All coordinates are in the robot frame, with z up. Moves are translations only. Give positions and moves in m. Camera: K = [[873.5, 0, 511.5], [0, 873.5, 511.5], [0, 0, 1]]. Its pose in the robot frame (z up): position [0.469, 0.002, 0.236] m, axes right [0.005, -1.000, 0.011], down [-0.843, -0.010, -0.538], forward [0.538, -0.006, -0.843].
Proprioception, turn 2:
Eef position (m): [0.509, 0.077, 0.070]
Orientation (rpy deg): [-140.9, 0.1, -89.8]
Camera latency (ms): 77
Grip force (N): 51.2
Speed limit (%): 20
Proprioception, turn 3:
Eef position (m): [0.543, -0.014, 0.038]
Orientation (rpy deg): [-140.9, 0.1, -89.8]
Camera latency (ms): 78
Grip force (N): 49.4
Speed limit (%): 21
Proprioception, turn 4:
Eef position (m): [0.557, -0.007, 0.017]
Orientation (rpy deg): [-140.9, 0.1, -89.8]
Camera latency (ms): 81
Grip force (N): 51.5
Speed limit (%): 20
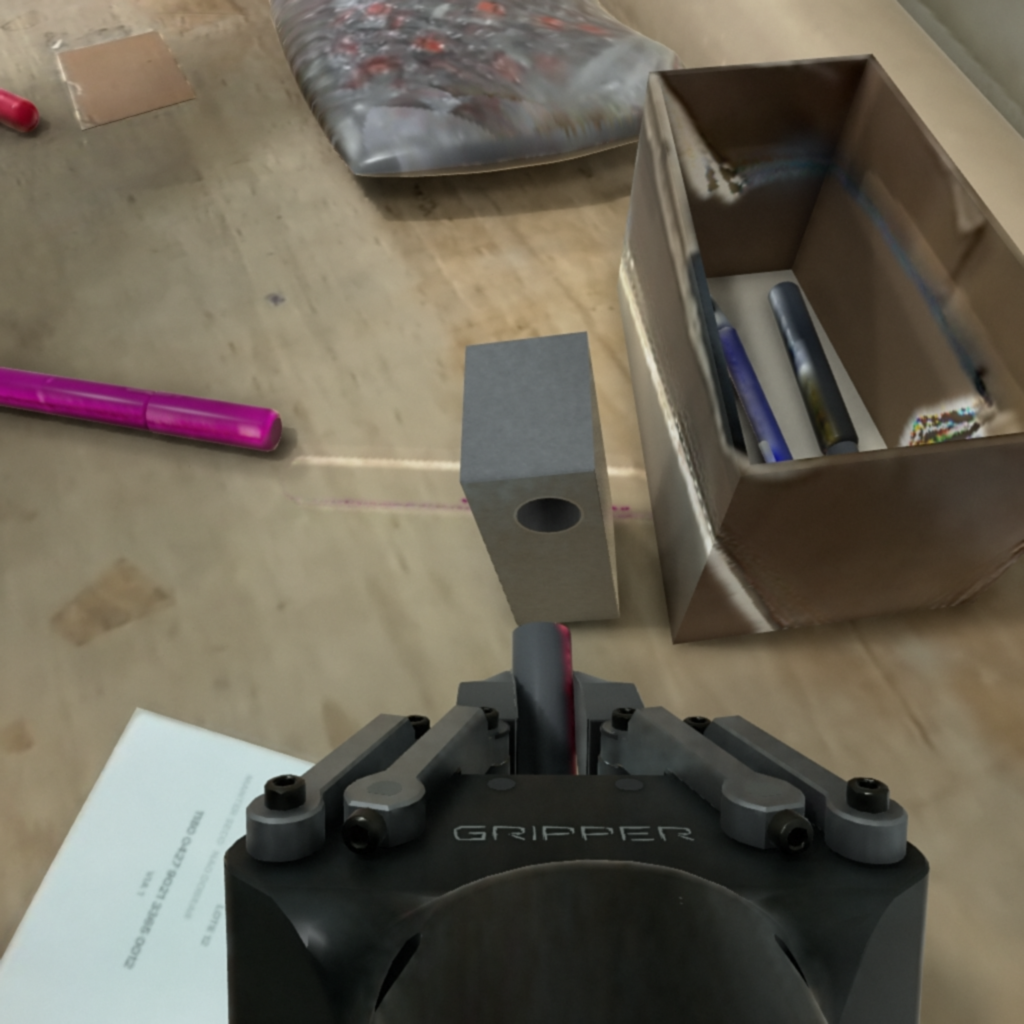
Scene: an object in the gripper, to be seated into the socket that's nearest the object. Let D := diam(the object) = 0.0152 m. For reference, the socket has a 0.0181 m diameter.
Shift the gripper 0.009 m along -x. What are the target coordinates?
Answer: [0.548, -0.007, 0.017]
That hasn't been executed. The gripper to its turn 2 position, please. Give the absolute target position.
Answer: [0.509, 0.077, 0.070]
